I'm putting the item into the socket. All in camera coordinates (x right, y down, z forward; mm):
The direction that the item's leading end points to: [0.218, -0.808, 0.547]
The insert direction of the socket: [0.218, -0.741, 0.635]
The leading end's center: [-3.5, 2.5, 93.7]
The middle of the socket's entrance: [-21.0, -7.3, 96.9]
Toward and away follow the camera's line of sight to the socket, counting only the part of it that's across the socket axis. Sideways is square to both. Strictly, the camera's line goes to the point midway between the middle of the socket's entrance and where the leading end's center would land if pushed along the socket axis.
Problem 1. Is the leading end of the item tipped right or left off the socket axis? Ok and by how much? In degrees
2.1 degrees left
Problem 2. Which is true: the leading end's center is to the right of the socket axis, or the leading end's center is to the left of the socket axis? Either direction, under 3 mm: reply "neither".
right
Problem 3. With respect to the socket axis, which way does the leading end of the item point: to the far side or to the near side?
near side
